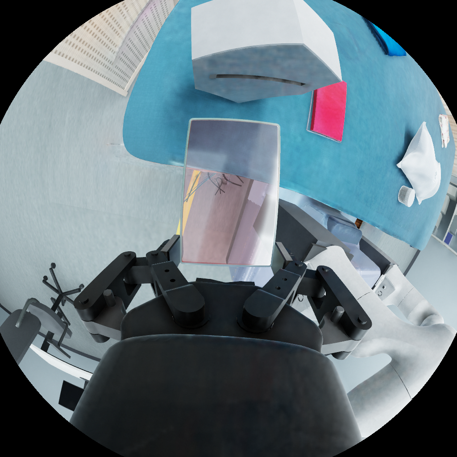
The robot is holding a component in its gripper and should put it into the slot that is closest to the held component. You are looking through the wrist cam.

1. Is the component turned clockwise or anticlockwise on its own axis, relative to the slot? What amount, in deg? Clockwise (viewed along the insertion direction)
Anticlockwise, 8.7°

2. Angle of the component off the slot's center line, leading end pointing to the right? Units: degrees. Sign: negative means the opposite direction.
4.1

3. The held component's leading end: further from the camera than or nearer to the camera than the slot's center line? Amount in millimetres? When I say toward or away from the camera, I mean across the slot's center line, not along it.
Unclear from this view: somewhere between 9 mm nearer and 2 mm further. A closer look or another angle would help.

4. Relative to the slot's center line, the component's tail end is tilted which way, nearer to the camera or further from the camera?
Nearer

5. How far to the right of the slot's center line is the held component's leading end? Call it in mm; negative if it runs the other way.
-26

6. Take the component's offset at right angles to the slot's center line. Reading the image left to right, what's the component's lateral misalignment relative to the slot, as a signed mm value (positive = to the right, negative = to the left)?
-26 mm
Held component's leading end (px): [234, 119]
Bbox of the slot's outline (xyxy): [215, 74, 306, 85]
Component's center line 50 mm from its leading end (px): [231, 176]
